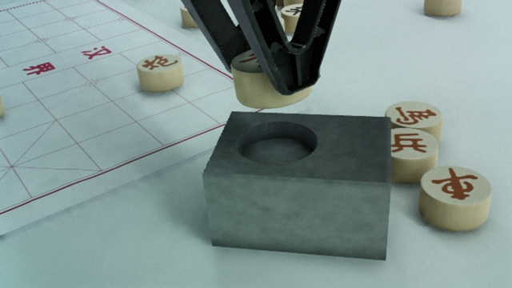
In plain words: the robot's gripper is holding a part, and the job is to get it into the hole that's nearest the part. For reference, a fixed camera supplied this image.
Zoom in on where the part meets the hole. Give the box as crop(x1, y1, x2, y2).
crop(170, 20, 380, 230)
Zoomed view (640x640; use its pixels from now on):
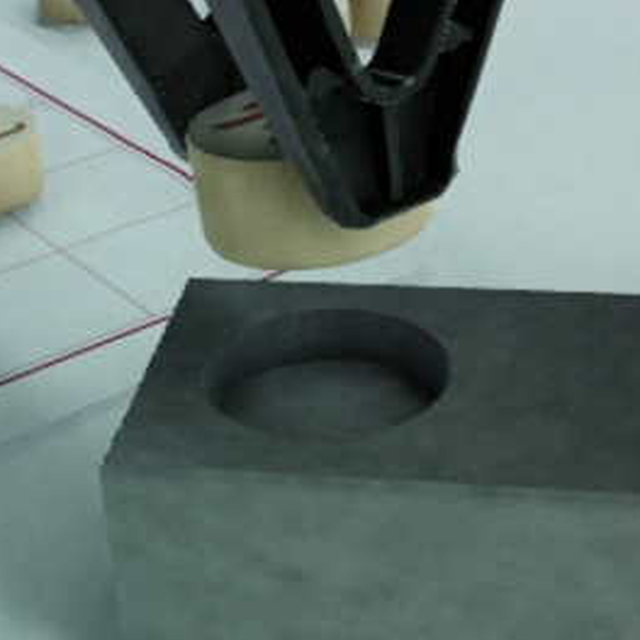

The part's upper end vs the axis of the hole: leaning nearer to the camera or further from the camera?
Further

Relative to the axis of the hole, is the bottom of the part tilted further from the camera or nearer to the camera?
Nearer

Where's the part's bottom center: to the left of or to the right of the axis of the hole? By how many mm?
Right, 0.3 mm

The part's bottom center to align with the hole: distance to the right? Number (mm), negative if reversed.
-0.3

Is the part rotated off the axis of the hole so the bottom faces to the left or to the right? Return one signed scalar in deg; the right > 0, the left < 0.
5

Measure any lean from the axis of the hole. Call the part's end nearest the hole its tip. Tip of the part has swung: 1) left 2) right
2

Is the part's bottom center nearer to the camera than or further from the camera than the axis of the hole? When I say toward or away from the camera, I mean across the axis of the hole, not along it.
Nearer

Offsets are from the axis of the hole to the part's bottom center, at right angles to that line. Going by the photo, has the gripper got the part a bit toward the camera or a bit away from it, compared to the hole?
A bit toward the camera, 9.2 mm.

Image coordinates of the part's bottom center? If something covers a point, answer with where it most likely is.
(320, 222)

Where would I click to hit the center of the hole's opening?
(325, 370)

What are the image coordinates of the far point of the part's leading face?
(318, 177)

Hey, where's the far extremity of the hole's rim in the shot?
(322, 308)

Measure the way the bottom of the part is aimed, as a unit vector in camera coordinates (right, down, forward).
[0.15, 0.87, 0.48]

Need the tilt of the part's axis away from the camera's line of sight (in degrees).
66 degrees

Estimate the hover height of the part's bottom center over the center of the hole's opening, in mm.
23.9 mm

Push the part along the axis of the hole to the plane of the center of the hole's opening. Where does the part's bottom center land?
(330, 412)
